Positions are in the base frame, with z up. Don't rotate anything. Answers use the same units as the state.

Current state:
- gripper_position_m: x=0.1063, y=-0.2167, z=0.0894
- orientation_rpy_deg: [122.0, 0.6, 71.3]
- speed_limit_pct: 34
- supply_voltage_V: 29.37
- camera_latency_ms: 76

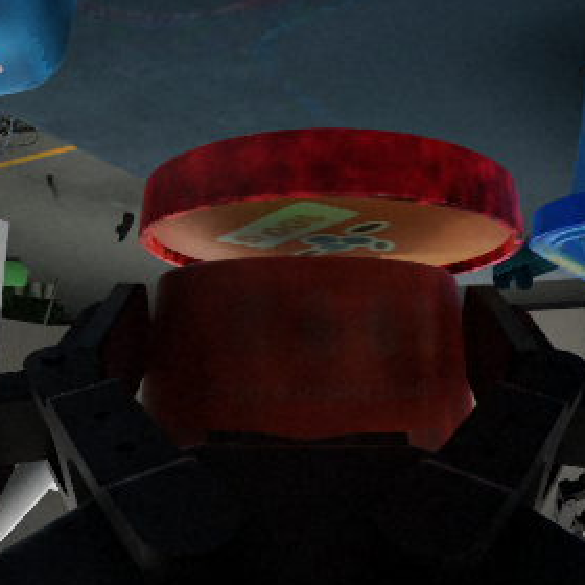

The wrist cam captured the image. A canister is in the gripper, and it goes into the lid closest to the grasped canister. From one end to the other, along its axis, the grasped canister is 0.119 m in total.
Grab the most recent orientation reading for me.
[122.0, 0.6, 71.3]
